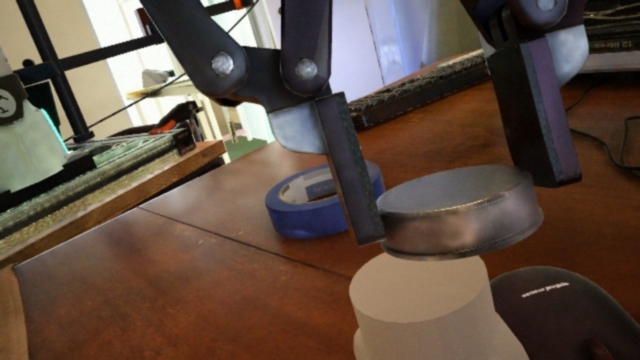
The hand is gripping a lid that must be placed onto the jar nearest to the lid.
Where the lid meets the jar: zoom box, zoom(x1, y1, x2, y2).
zoom(260, 10, 610, 360)
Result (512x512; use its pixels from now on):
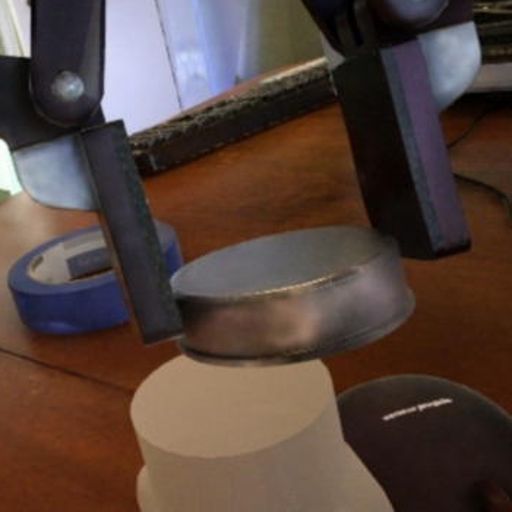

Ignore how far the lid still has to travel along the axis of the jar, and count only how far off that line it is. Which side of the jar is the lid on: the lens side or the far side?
the far side

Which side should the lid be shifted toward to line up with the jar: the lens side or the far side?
the lens side

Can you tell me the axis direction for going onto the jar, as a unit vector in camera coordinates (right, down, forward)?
[0.26, 0.91, 0.33]

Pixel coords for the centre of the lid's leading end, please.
(290, 319)

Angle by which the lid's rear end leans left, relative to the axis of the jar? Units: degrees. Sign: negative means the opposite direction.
1

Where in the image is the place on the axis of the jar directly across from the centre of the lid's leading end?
(217, 350)

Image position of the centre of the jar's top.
(227, 391)

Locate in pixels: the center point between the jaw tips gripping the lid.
(293, 304)

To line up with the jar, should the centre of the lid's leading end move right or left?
Left

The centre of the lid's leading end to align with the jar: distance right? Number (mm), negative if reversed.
-14

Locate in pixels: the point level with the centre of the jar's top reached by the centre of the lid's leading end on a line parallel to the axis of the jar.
(298, 360)

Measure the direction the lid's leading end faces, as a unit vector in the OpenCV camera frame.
[0.26, 0.95, 0.17]

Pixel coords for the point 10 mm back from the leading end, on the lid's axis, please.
(279, 269)

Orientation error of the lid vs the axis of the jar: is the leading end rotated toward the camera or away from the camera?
Toward

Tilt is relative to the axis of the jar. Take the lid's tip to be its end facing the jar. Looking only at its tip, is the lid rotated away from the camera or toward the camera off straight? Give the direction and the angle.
Toward the camera, 9°
